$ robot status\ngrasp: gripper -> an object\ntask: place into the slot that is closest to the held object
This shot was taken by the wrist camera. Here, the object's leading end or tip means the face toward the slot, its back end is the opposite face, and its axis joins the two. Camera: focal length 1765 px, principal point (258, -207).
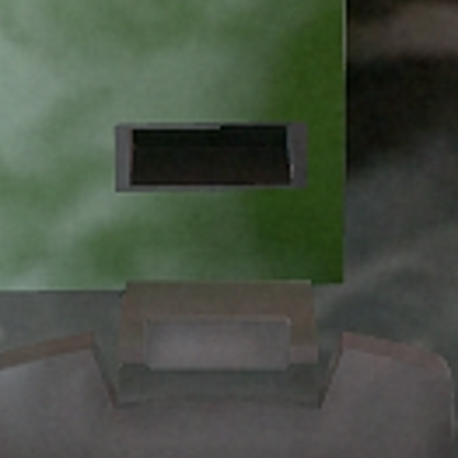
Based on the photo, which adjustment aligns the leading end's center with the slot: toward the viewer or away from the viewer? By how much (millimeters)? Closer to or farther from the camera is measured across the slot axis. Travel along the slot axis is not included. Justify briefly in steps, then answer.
Leading end at (218, 289), slot at (210, 156)
Gap along the axis ≈ 23.0 mm
Pushed straight in, it lands at (215, 119)
Its miss has a component of 37.2 px toward the viewer
Scale that way ≈ 13.16 px/mm
Offset = 37.2 / 13.16 = 2.8 mm
So: 2.8 mm away
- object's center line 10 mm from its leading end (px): (217, 386)
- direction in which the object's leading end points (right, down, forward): [-0.02, -0.23, 0.97]
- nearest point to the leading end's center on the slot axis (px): (212, 333)
